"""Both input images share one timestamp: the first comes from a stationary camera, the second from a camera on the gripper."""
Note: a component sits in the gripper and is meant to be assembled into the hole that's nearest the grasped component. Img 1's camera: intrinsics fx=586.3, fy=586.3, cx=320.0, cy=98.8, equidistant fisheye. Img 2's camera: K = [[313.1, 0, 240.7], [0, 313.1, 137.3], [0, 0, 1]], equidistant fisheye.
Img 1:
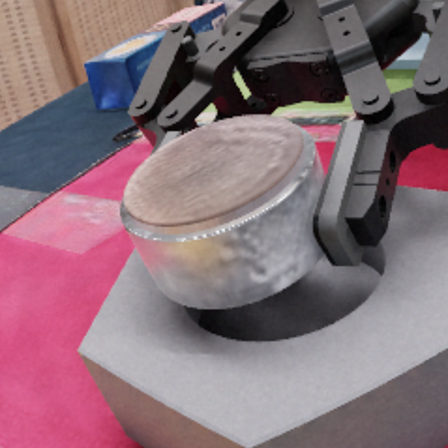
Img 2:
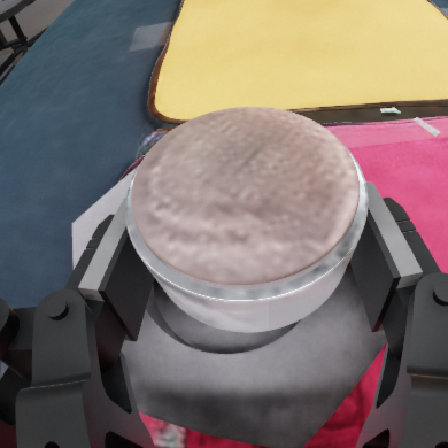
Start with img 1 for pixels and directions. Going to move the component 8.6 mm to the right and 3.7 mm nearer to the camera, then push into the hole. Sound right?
Not yet. Tilt the component's top 6° to the right and 4° further from the camera, pivoting on its bottom. Then make that move, and push it straight in.
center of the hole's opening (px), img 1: (281, 270)
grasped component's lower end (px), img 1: (243, 239)
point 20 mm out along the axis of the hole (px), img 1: (266, 214)
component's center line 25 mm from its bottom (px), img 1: (213, 171)
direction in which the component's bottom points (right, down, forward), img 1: [0.27, 0.87, 0.41]
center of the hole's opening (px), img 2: (225, 258)
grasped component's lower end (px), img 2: (249, 236)
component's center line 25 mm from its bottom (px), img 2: (244, 181)
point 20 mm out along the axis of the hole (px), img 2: (213, 232)
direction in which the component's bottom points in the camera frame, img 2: [0.07, 0.75, 0.65]
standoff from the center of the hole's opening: 11.7 mm
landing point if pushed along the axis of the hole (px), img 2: (253, 251)
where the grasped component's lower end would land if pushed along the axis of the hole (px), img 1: (252, 270)
